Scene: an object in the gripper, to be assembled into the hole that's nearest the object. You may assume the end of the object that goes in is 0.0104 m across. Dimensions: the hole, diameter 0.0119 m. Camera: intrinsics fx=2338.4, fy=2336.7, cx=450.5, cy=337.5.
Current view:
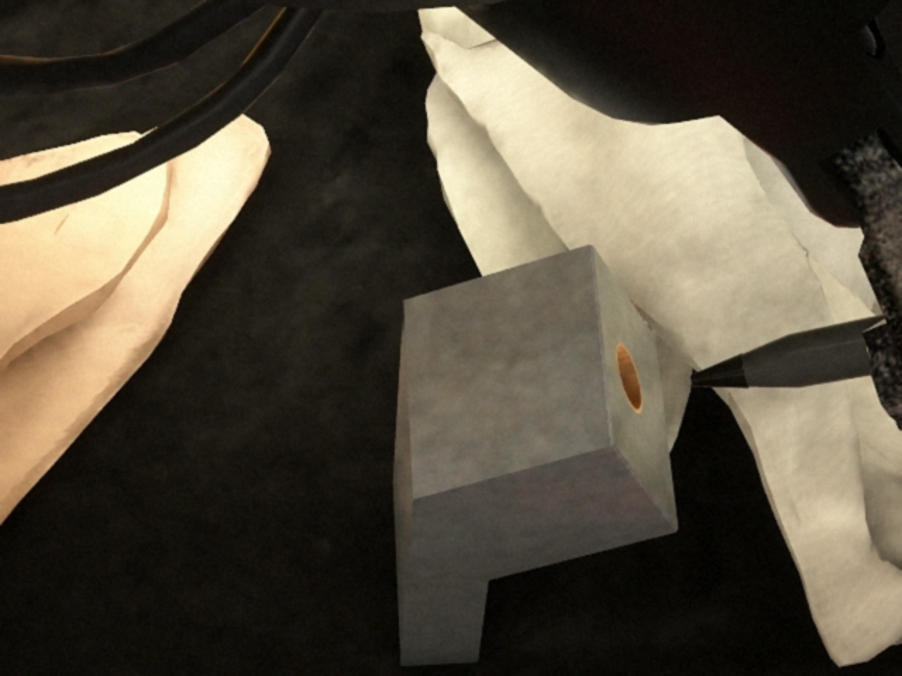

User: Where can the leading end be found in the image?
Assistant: (691, 380)
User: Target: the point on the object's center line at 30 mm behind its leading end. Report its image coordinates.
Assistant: (854, 349)
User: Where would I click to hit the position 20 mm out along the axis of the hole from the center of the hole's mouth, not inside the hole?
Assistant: (733, 348)
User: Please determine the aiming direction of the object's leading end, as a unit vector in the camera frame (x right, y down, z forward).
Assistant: [-0.96, 0.19, 0.20]
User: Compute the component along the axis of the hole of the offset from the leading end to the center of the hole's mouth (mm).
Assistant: 10 mm
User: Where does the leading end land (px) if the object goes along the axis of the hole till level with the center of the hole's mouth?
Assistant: (641, 394)
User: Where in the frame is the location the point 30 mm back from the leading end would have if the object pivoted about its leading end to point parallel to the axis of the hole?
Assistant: (849, 337)
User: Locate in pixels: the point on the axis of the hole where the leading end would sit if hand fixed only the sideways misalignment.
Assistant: (679, 363)
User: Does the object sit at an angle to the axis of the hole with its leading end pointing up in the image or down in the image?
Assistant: up
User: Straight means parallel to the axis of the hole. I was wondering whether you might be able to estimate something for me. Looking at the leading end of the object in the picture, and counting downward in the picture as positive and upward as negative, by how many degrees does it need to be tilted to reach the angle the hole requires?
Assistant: +4.5°
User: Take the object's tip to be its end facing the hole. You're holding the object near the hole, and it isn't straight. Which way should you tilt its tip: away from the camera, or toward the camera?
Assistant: away
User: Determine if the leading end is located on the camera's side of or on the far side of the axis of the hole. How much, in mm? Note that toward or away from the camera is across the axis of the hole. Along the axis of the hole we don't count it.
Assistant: far side, 6 mm
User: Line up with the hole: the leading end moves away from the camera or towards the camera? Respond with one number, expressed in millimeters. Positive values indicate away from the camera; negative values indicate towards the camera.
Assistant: -6
